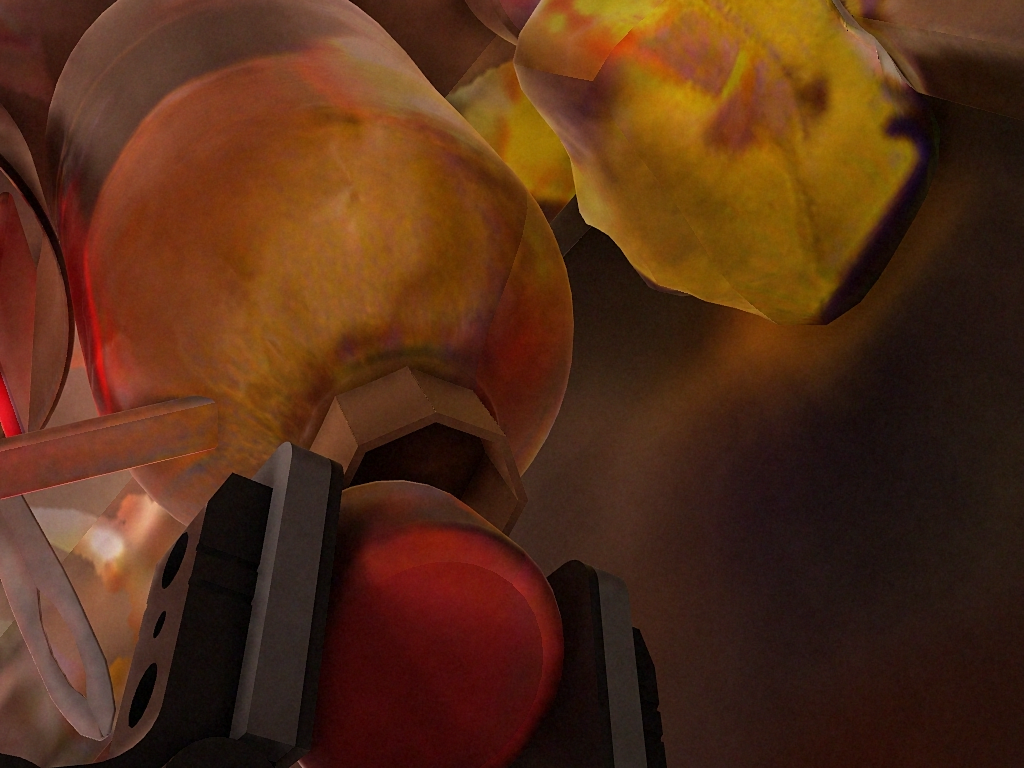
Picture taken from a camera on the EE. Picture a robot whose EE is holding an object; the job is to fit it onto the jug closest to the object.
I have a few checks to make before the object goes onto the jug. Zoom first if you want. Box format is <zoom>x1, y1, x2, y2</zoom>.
<zoom>0, 188, 580, 768</zoom>
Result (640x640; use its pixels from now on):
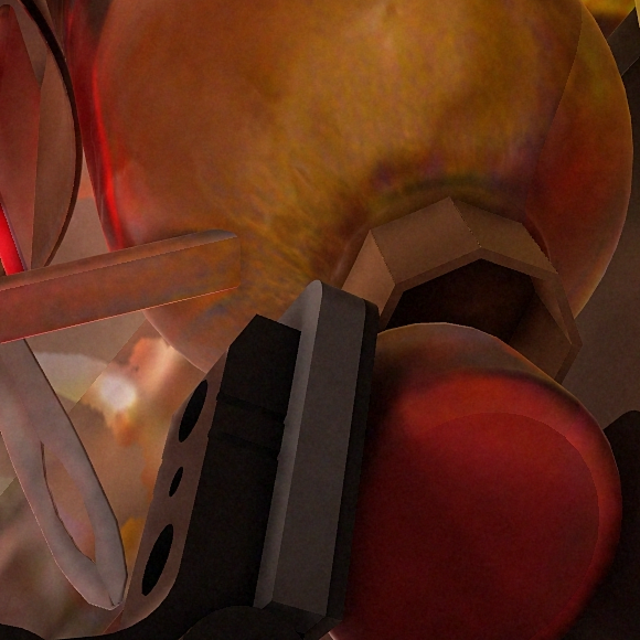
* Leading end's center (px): x=418, y=463
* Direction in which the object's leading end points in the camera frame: [-0.40, -0.19, 0.90]
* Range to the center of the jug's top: 16.3 cm
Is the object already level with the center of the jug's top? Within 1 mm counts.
No
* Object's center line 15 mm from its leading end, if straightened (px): x=448, y=540
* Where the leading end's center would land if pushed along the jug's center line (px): x=396, y=407
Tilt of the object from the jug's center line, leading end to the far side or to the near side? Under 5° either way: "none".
Far side
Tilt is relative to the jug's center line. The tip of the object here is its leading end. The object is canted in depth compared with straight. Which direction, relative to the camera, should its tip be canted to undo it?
Toward the camera
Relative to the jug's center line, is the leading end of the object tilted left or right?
Left
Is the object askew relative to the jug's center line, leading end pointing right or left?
Left
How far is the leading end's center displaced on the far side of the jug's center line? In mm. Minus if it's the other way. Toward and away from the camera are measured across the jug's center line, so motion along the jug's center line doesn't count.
+2.4
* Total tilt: 13°
